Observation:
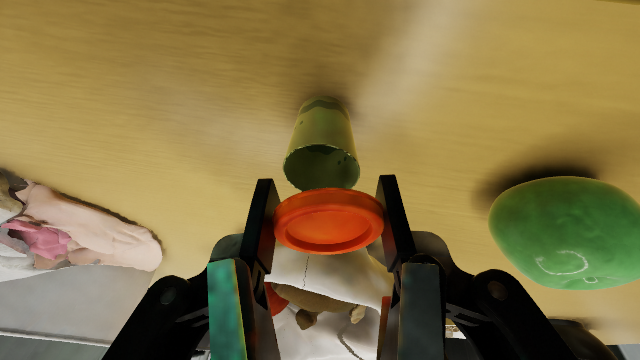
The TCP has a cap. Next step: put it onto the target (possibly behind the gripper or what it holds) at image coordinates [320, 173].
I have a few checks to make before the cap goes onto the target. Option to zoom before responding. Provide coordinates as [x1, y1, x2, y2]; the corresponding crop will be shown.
[240, 60, 430, 250]
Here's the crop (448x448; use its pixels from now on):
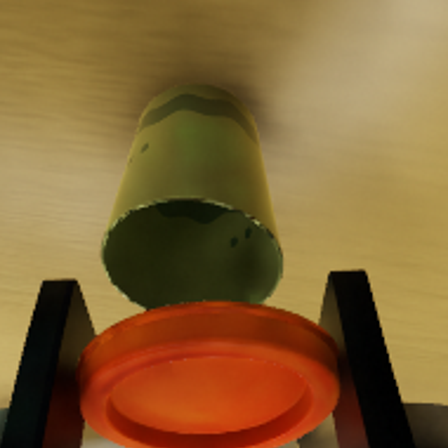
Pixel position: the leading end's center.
(208, 376)
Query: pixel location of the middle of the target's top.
(189, 268)
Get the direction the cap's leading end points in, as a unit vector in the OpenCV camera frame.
[-0.02, -0.77, 0.64]
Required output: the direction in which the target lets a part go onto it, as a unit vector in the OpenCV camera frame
[0.12, -0.77, 0.62]
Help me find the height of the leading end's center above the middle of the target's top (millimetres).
30.8 mm
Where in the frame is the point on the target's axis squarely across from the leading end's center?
(171, 380)
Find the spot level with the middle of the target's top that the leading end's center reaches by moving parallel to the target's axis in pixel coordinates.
(220, 261)
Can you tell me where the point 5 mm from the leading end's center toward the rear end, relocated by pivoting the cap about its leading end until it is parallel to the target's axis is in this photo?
(205, 398)
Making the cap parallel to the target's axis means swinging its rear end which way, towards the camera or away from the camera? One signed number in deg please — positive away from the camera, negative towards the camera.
+1.1
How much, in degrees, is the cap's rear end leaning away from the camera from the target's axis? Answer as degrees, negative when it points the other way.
-1.1
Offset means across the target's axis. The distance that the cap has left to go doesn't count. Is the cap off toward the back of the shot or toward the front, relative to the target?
Toward the front
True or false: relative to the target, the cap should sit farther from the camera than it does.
True
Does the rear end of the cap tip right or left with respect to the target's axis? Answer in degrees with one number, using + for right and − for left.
+8.0
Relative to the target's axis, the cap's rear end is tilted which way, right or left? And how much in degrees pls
Right, 8.0°
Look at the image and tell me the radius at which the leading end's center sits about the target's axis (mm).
8.3 mm
